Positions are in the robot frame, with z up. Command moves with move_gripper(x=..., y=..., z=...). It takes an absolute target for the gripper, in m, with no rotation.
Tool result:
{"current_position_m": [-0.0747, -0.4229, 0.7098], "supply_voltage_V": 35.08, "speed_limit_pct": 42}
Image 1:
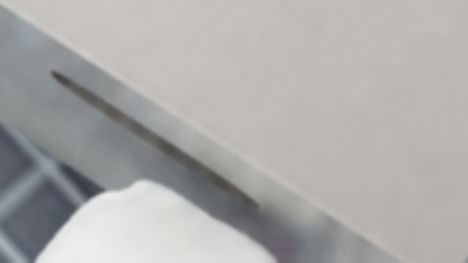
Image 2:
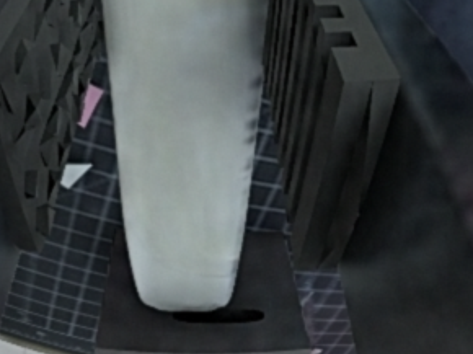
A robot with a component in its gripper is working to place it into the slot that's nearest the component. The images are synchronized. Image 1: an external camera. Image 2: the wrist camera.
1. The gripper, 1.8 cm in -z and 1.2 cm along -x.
move_gripper(x=-0.0867, y=-0.4229, z=0.6918)
